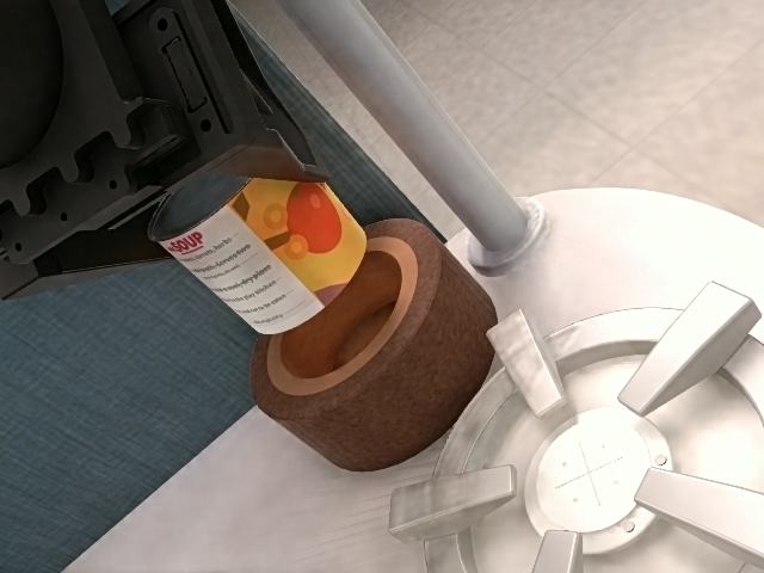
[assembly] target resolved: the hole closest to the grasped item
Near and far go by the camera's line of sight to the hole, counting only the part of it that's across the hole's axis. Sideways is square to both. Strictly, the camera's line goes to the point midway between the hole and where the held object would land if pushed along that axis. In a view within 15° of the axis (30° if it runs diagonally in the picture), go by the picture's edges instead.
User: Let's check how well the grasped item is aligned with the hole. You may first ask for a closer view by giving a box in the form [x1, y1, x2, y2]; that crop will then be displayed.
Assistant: [180, 80, 560, 460]
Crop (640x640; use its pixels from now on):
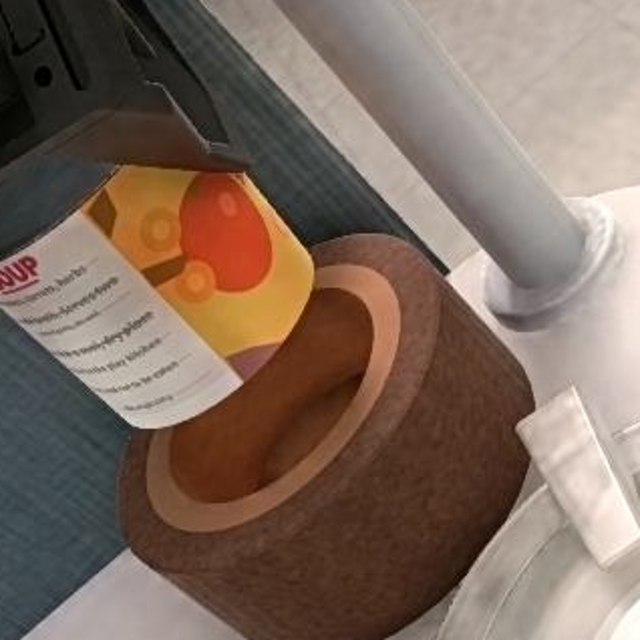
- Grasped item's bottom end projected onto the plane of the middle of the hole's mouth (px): (276, 389)
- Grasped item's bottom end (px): (213, 332)
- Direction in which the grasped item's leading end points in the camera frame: [0.57, 0.65, 0.50]
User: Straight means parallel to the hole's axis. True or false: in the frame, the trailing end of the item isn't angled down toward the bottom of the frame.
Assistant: True
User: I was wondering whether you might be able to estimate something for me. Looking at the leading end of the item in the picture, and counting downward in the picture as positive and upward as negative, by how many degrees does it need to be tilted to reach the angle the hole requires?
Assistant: -4°
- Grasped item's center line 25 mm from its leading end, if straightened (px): (141, 266)
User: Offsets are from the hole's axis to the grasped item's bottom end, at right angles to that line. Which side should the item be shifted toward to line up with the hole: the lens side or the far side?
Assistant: the far side
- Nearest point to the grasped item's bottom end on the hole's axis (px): (204, 334)
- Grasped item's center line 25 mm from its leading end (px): (146, 260)
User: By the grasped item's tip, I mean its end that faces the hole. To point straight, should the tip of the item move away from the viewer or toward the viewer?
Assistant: away
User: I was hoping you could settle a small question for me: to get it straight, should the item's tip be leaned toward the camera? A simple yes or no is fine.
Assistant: No
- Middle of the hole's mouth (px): (267, 391)
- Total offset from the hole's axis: 3 mm
